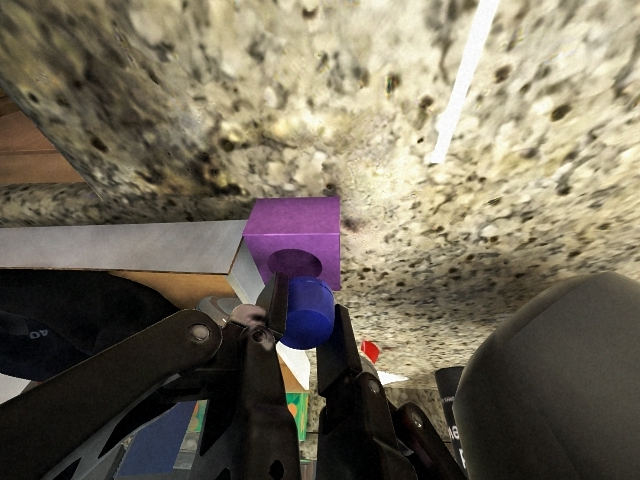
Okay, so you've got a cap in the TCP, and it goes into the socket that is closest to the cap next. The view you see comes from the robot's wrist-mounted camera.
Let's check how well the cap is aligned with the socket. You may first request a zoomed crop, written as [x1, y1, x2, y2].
[240, 230, 380, 370]
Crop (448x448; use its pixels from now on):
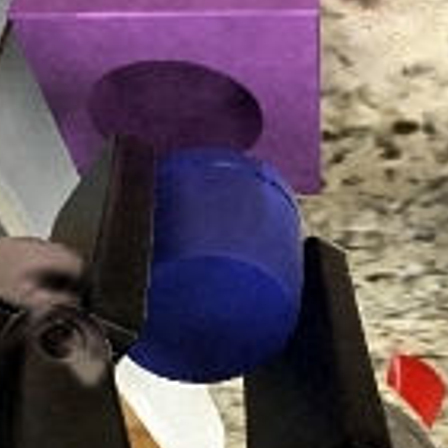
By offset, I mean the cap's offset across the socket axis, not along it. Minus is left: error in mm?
7.8 mm
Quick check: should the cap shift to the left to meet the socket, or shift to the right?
It should shift to the left.
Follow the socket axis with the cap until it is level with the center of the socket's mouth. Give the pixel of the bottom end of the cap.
(216, 126)
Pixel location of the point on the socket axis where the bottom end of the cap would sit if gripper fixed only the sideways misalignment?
(159, 212)
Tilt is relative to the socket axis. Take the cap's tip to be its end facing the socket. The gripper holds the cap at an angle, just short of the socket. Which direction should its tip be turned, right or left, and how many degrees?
Right, 3 degrees
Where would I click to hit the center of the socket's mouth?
(175, 118)
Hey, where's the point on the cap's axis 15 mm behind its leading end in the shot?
(204, 288)
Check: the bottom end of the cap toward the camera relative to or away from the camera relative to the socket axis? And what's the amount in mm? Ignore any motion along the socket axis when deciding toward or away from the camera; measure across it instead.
0.9 mm away
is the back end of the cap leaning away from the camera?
no
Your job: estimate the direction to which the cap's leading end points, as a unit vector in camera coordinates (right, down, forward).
[-0.06, -0.43, 0.90]
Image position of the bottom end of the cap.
(205, 220)
